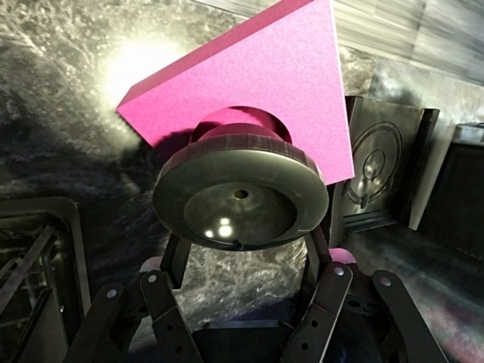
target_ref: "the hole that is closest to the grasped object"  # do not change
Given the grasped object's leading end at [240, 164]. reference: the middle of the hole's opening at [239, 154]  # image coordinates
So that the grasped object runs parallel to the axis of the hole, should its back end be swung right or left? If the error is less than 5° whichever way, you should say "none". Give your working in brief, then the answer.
Leading end at [240, 164]
30 mm back along its center line: [240, 201]
If it were straight, that would be at [242, 200]
The difference has a component of 1.4 px left
At about 1.77 px/mm, that's 1.4 / 1.77 = 0.8 mm
Its back end leans asin(0.8 / 30) = 2° that way, so its leading end points right
Answer: none
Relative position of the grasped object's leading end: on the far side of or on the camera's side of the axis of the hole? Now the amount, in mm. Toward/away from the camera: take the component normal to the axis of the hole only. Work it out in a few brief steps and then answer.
Leading end at [240, 164], hole at [239, 154]
Gap along the axis ≈ 13.3 mm
Pushed straight in, it lands at [240, 151]
Its miss has a component of 3.4 px towards the camera
Scale that way ≈ 1.1 px/mm
Offset = 3.4 / 1.1 = 3.1 mm
Answer: 3.1 mm to the camera's side
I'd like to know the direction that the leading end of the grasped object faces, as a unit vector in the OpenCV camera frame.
[-0.01, -0.75, 0.67]
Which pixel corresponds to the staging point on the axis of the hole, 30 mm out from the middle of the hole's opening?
[240, 186]
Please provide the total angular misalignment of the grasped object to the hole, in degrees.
2
